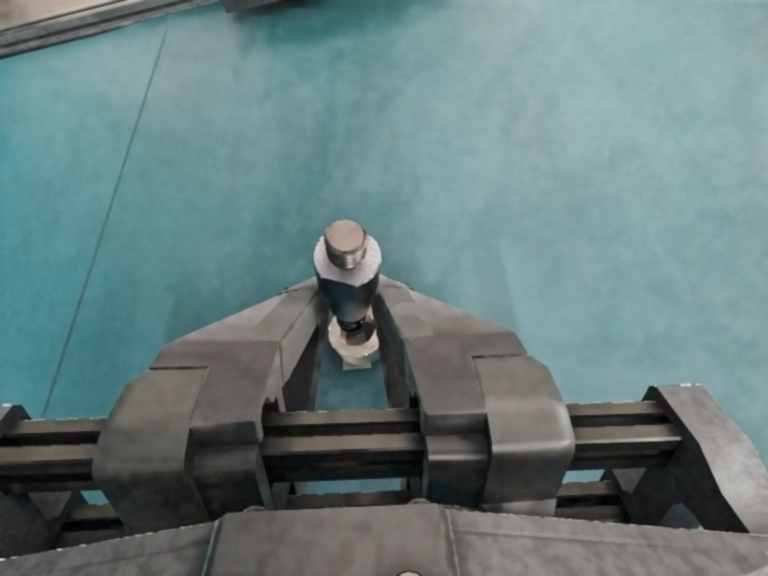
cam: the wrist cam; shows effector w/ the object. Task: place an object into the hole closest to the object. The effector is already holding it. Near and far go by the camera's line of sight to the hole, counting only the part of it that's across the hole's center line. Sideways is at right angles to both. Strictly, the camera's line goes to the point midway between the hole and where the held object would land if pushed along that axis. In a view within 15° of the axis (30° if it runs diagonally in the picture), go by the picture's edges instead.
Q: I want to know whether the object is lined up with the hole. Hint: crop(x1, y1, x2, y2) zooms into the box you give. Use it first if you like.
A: crop(290, 270, 390, 370)
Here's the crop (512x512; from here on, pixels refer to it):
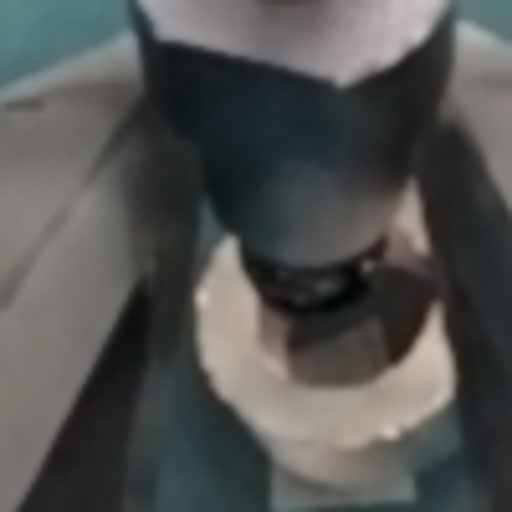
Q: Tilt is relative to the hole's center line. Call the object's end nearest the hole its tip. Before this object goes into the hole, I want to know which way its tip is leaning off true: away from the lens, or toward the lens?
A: Away from the lens
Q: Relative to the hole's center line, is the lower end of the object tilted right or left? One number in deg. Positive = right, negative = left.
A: -9
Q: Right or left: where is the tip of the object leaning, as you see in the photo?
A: left
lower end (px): [314, 259]
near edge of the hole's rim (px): [387, 374]
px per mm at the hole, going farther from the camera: 10.7
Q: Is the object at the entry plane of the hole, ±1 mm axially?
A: no
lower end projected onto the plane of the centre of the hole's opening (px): [339, 300]
